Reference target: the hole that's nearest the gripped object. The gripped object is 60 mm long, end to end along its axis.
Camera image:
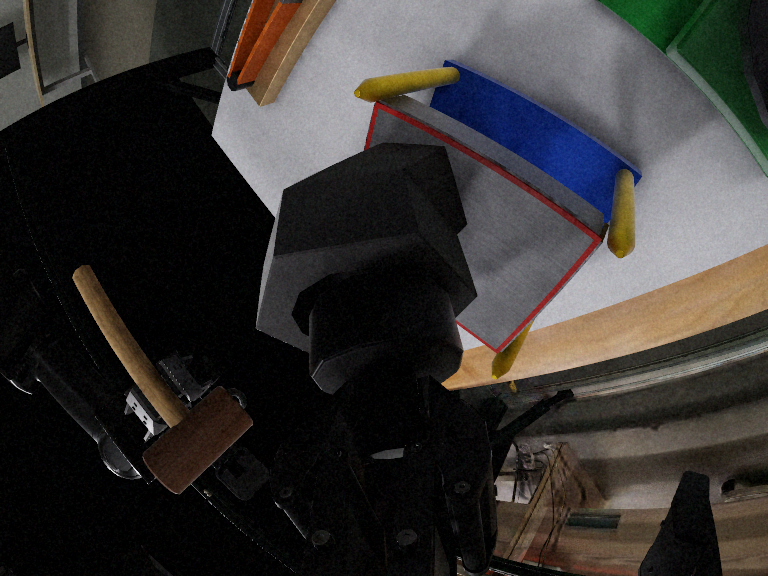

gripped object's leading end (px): x=379, y=311
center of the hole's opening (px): x=364, y=314
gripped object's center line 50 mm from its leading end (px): x=395, y=426
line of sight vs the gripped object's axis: 57°
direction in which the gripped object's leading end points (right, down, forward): [-0.12, -0.79, 0.60]
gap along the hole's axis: 2 mm
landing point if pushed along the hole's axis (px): x=379, y=307

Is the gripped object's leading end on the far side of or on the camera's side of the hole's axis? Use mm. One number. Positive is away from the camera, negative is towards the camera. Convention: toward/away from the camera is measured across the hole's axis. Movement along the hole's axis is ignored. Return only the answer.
-4

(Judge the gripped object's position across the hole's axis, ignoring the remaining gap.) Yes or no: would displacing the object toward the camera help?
No

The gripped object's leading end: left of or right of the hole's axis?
right

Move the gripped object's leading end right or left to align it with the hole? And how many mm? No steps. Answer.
left, 7 mm
